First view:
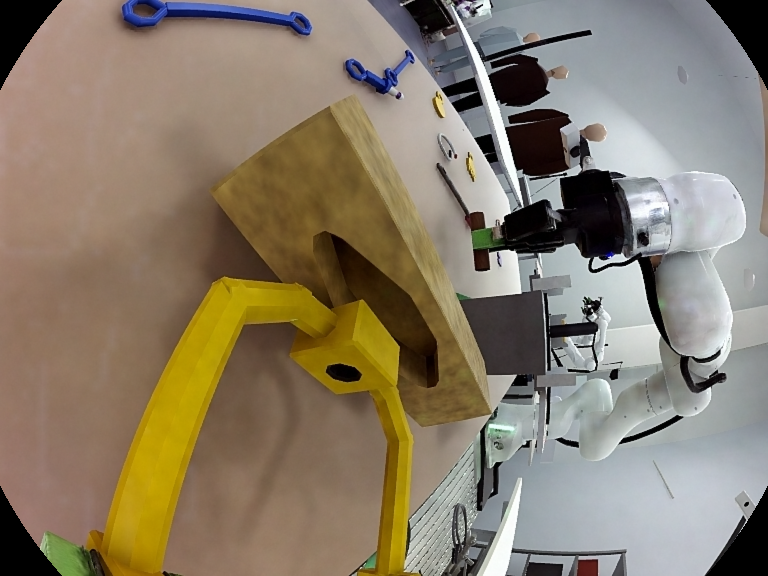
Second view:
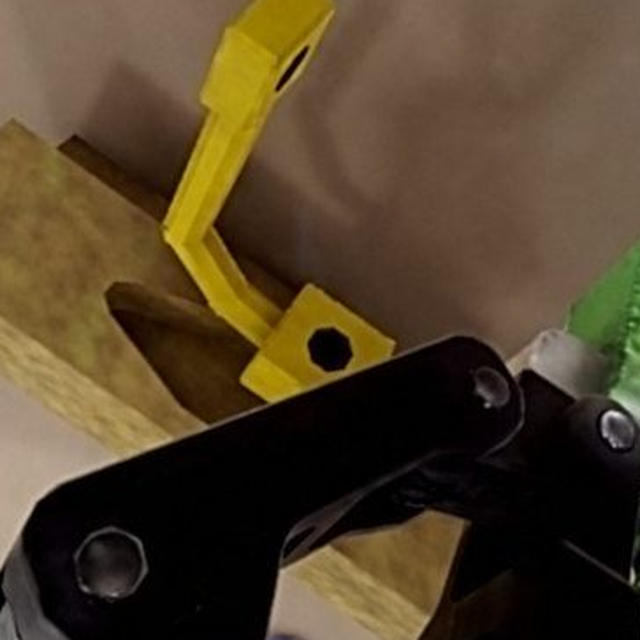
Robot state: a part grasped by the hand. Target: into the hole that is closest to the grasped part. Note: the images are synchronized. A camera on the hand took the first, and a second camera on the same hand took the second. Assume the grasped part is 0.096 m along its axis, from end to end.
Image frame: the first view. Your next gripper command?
Swing the part's tail end 2.5° toward the viewer, pivoting on its leading end. Shift the part 12 mm to the right and 1 mm away from the viewer. Then push it straight in.
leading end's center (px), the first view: x=351, y=331
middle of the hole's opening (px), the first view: x=389, y=330
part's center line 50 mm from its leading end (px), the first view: x=323, y=485
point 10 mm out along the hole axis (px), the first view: x=387, y=354
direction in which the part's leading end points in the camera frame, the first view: [0.09, -0.69, 0.72]
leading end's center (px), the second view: x=307, y=374
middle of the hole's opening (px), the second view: x=255, y=391
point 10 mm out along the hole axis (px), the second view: x=268, y=379
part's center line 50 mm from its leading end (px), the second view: x=387, y=286
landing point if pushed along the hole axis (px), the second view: x=303, y=378
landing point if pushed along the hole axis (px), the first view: x=353, y=324
